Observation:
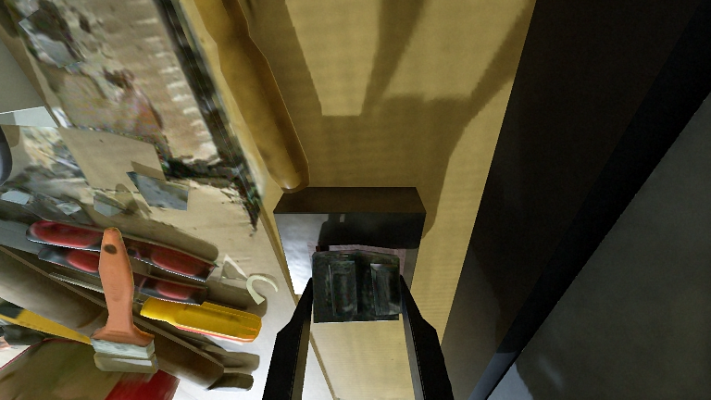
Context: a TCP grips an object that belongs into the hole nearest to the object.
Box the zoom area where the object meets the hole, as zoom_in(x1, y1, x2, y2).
zoom_in(260, 170, 410, 320)
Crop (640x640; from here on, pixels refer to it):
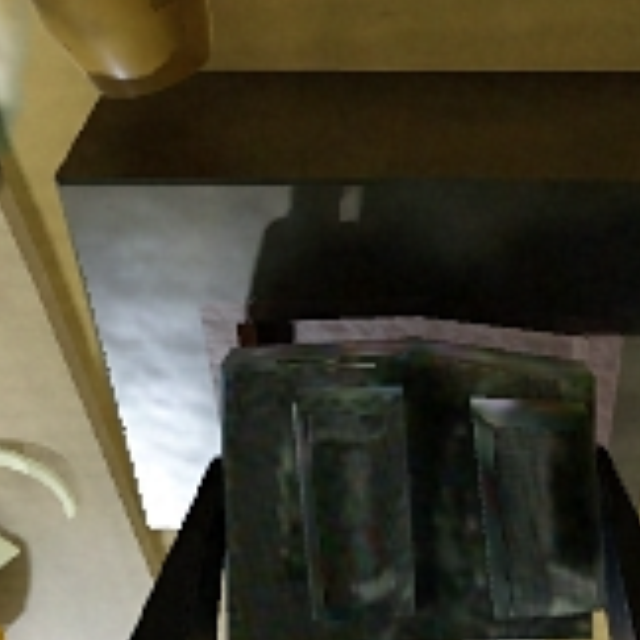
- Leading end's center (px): (410, 474)
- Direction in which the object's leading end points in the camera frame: [0.01, -0.04, 1.00]
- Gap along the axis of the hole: 12.0 mm
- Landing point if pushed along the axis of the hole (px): (411, 412)
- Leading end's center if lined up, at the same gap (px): (411, 476)
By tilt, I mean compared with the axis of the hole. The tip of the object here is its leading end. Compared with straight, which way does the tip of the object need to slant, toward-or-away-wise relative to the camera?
Toward the camera
